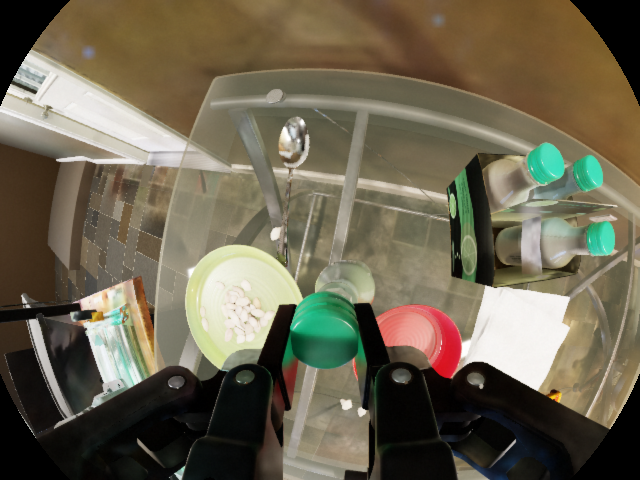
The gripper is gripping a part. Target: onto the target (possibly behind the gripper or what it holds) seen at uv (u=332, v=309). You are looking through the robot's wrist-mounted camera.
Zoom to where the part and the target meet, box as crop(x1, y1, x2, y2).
crop(240, 230, 370, 360)
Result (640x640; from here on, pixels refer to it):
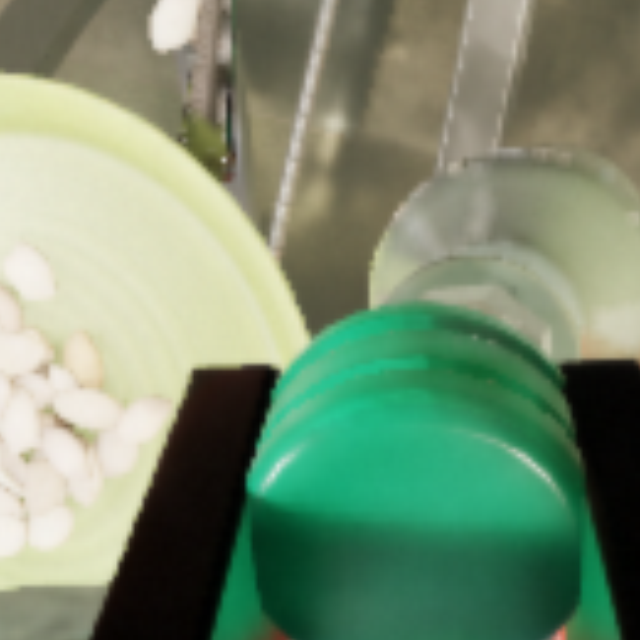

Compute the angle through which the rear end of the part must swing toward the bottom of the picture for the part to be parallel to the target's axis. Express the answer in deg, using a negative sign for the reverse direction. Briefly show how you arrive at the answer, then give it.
Leading end at (422, 443)
10 mm back along its center line: (419, 509)
If it were straight, that would be at (398, 479)
The difference has a component of 31.0 px toward the bottom of the picture
At about 12.84 px/mm, that's 31.0 / 12.84 = 2.4 mm
Its rear end leans asin(2.4 / 10) = 14° that way, so its leading end points toward the top of the picture
Final answer: -14

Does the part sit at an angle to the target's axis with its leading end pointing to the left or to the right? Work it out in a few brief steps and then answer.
Leading end at (422, 443)
10 mm back along its center line: (419, 509)
If it were straight, that would be at (398, 479)
The difference has a component of 20.3 px to the right
At about 13.62 px/mm, that's 20.3 / 13.62 = 1.5 mm
Its rear end leans asin(1.5 / 10) = 9° that way, so its leading end points to the left
Final answer: left

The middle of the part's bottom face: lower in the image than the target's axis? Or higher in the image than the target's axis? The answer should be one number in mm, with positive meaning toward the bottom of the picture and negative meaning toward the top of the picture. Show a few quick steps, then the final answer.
Leading end at (422, 443), target at (455, 389)
Gap along the axis ≈ 32.7 mm
Pushed straight on, it lands at (476, 362)
Its miss has a component of 27.6 px toward the top of the picture
Scale that way ≈ 8.99 px/mm
Offset = 27.6 / 8.99 = 3.1 mm
Final answer: -3.1

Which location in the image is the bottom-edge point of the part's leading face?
(422, 570)

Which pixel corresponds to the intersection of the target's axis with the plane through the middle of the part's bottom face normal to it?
(395, 477)
